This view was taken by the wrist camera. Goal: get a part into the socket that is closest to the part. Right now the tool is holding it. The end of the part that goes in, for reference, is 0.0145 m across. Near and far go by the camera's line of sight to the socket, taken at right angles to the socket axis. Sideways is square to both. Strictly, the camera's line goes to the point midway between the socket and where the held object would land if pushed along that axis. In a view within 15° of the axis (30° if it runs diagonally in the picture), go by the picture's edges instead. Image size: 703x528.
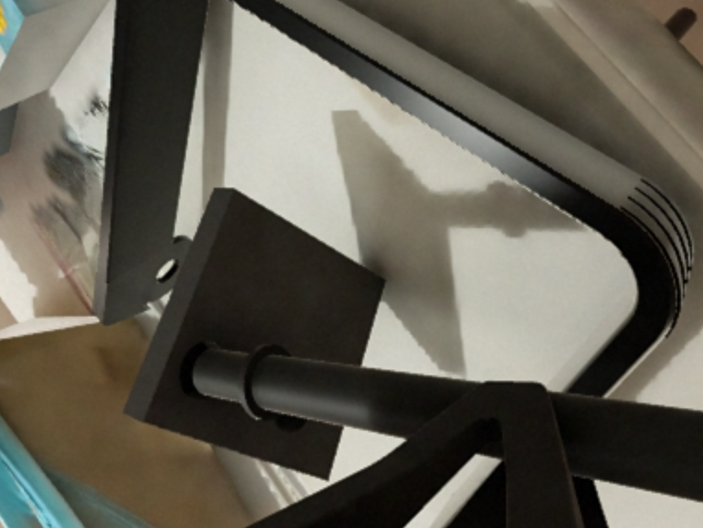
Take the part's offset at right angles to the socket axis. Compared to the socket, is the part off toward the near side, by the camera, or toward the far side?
Toward the near side, 1.5 mm.

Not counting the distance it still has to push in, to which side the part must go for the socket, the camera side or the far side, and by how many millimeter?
To the far side, 1.5 mm.

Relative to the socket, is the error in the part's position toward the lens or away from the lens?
Toward the lens

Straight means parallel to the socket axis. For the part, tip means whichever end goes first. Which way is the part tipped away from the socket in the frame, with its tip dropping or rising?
dropping

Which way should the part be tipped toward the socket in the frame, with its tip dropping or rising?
rising

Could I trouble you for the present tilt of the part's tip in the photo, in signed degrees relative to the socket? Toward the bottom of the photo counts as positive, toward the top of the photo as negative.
+5°
